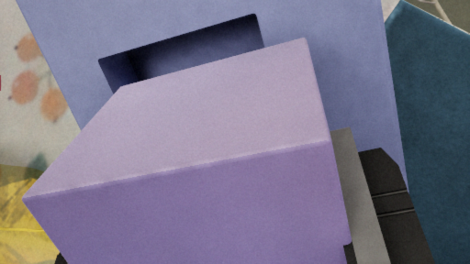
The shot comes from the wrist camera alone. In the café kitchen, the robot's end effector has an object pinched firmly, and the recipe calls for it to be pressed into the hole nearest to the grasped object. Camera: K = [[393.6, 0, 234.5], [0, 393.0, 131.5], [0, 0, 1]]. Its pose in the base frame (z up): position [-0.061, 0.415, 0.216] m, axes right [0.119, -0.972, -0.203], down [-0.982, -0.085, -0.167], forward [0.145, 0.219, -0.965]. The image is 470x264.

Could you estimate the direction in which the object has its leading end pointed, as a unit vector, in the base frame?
[0.62, 0.15, -0.77]

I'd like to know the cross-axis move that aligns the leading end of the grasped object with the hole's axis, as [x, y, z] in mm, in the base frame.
[0.5, 13.6, 2.8]

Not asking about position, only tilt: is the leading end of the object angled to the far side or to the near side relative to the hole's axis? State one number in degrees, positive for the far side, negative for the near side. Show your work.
If it were straight, the object would be seen about 27° from end-on
It's seen about 32° from end-on
Its back end leans 32 - 27 = 5° to the far side, so its leading end points to the near side
=> -5

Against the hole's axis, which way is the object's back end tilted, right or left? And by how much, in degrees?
right, 2 deg

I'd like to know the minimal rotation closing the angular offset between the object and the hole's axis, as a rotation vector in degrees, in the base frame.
[-1, 4, 0]

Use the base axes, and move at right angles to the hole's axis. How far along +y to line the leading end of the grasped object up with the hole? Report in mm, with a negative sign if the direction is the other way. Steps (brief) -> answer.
Move right ≈ -13.7 mm, along [-0.18, -0.94, -0.29]
Move to the far side ≈ 2.4 mm, along [-0.81, 0.31, -0.50]
y: -13.7 × -0.94 + 2.4 × 0.31 = 13.6 mm
=> 13.6
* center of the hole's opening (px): (200, 112)
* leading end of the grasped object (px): (235, 143)
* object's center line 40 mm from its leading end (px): (220, 243)
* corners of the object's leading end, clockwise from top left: (119, 85), (305, 36), (340, 194), (184, 222)
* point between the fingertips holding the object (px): (225, 190)
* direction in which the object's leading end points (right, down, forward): [0.08, -0.49, 0.87]
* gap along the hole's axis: 18.4 mm
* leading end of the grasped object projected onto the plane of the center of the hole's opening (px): (240, 118)
